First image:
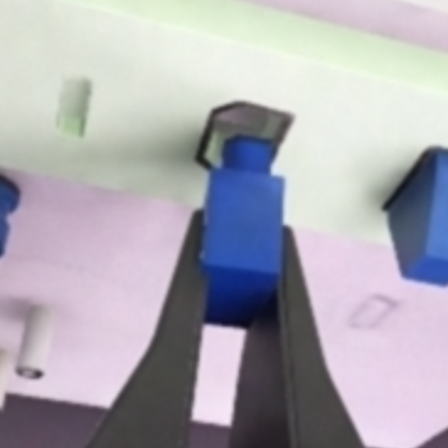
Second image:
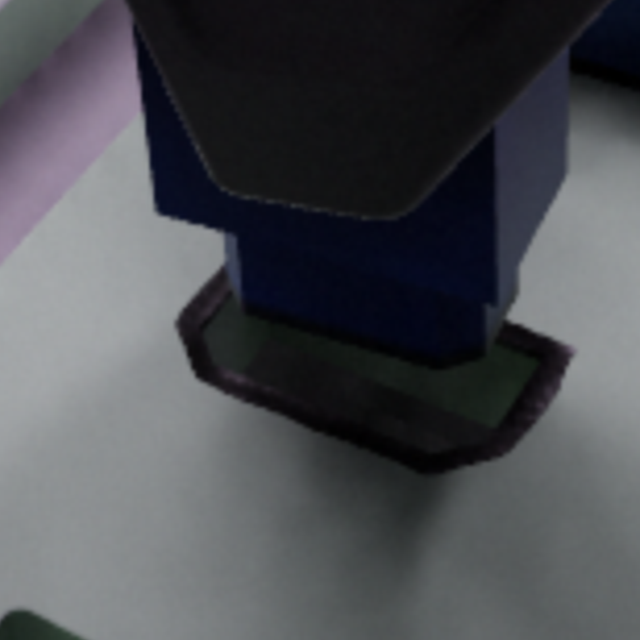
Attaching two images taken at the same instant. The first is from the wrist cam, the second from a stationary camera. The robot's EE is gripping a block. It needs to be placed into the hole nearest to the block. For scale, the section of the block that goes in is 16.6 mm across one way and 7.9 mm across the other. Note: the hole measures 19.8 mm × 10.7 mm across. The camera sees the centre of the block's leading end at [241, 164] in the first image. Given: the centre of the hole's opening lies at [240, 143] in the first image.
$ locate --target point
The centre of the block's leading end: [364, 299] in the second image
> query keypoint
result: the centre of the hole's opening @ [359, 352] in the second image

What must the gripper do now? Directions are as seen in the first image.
Turn the block 6 degrees clockwise, as seen from its rear end. Then guide it straight in.

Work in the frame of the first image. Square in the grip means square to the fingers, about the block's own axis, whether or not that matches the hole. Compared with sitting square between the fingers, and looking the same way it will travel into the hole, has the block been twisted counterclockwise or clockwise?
counterclockwise
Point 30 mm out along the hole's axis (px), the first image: [225, 296]
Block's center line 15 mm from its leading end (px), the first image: [236, 238]
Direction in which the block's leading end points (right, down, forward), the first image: [0.04, -0.87, 0.49]
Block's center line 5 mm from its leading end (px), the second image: [361, 240]
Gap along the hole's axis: 4.3 mm
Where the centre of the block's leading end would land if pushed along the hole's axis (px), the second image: [366, 347]
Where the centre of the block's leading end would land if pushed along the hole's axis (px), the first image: [243, 144]
